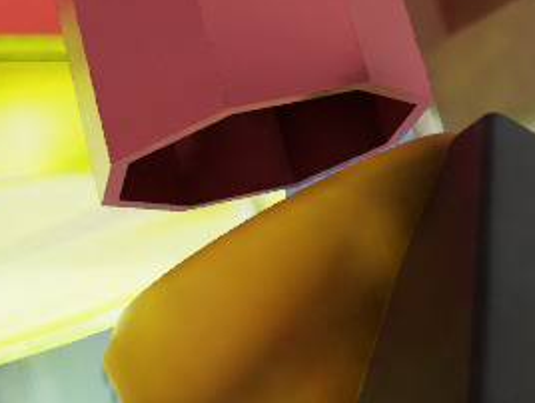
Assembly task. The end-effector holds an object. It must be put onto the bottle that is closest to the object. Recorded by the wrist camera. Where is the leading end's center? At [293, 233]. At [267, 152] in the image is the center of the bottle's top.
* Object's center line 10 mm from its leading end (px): [356, 349]
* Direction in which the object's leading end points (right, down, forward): [-0.48, -0.83, 0.28]
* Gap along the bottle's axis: 7.7 mm
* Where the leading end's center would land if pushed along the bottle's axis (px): [267, 140]
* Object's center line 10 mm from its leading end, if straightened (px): [328, 360]
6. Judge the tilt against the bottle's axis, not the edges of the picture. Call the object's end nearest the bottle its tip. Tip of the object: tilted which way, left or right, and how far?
13° to the left
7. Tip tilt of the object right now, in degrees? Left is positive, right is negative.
+13°
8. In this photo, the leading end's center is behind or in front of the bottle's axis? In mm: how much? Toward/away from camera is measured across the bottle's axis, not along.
In front, 3.6 mm
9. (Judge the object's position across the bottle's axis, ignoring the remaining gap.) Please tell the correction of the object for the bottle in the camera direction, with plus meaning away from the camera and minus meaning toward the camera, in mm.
+3.6 mm
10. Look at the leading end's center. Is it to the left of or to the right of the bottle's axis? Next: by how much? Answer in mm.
Right, 0.3 mm
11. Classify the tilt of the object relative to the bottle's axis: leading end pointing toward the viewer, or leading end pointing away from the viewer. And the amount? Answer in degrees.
Toward, 3°
